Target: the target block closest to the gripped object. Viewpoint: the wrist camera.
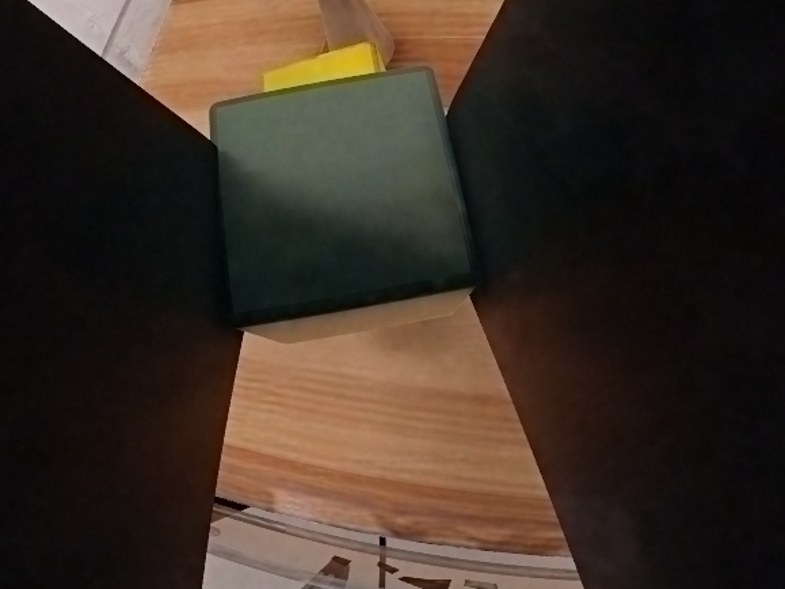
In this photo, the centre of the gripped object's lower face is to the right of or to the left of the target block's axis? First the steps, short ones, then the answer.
Bottom at (354, 245), target block at (328, 164)
Gap along the axis ≈ 14.2 mm
Pushed straight on, it lands at (373, 264)
Its miss has a component of 47.4 px to the right
Scale that way ≈ 4.78 px/mm
Offset = 47.4 / 4.78 = 9.9 mm
So: right
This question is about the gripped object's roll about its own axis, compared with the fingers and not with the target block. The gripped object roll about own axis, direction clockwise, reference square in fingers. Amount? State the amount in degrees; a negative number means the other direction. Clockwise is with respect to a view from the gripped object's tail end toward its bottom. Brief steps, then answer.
Across its bottom, its midline runs from (269, 260) to (439, 230)
Square in the fingers, that would run from (269, 257) to (439, 234)
So it's rolled about 2° anticlockwise
So: -2
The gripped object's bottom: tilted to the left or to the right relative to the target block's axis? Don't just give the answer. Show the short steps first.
Bottom at (354, 245)
20 mm back along its center line: (343, 209)
If it were straight, that would be at (314, 207)
The difference has a component of 28.3 px to the right
At about 7.18 px/mm, that's 28.3 / 7.18 = 3.9 mm
Its tail end leans asin(3.9 / 20) = 11° that way, so its bottom points to the left
So: left
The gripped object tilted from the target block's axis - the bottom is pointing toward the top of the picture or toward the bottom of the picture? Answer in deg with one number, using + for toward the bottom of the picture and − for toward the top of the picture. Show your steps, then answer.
Bottom at (354, 245)
20 mm back along its center line: (343, 209)
If it were straight, that would be at (314, 207)
The difference has a component of 3.7 px toward the bottom of the picture
At about 7.13 px/mm, that's 3.7 / 7.13 = 0.5 mm
Its tail end leans asin(0.5 / 20) = 1° that way, so its bottom points toward the top of the picture
So: -1
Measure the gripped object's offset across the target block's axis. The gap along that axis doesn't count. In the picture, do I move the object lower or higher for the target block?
Move it higher in the picture.
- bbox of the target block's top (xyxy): [258, 37, 422, 316]
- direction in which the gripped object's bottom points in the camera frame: [0.01, 0.27, 0.96]
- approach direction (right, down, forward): [0.21, 0.29, 0.94]
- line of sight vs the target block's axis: 30°
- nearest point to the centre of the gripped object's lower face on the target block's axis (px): (305, 134)
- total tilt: 11°
